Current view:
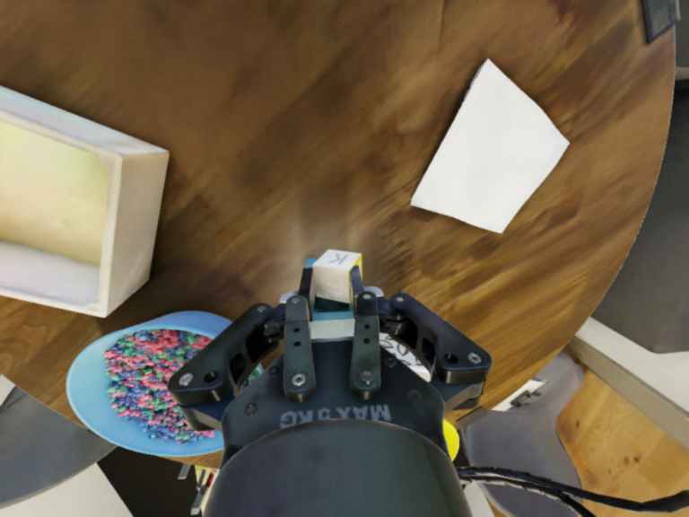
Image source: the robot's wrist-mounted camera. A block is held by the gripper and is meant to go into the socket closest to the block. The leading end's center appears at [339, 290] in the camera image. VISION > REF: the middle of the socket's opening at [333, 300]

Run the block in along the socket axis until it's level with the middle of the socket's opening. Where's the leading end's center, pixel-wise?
[339, 294]
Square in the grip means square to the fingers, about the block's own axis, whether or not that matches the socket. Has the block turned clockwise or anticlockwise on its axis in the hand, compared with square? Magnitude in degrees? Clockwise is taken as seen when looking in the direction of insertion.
clockwise, 25°
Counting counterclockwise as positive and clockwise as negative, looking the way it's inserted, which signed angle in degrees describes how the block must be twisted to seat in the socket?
29°
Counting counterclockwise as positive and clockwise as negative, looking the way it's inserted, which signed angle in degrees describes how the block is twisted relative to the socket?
-29°
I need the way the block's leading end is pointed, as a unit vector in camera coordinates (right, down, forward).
[0.05, 0.89, 0.46]
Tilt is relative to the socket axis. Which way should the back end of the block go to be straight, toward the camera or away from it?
Away from the camera, by 4°.
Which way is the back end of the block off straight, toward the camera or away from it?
Toward the camera, by 4°.
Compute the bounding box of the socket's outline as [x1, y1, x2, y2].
[313, 290, 355, 312]
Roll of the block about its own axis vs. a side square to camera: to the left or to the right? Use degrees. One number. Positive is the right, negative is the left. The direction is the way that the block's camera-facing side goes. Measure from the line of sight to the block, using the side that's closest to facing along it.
-25
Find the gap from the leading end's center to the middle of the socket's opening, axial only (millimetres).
3.9 mm
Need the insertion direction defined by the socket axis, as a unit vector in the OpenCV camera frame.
[-0.03, 0.92, 0.40]
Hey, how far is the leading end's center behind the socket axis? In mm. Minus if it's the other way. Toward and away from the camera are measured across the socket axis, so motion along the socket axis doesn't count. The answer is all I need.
9.2
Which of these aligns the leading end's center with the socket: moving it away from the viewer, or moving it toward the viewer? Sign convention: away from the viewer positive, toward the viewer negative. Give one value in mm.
-9.2
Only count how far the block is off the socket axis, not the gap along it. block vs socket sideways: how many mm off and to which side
5.1 mm, right
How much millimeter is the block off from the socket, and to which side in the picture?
5.1 mm to the right
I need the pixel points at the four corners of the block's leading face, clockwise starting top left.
[330, 278], [362, 284], [350, 304], [315, 297]
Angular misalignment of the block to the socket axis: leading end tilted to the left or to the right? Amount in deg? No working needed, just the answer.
right, 5°
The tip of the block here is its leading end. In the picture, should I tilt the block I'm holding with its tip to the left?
Yes
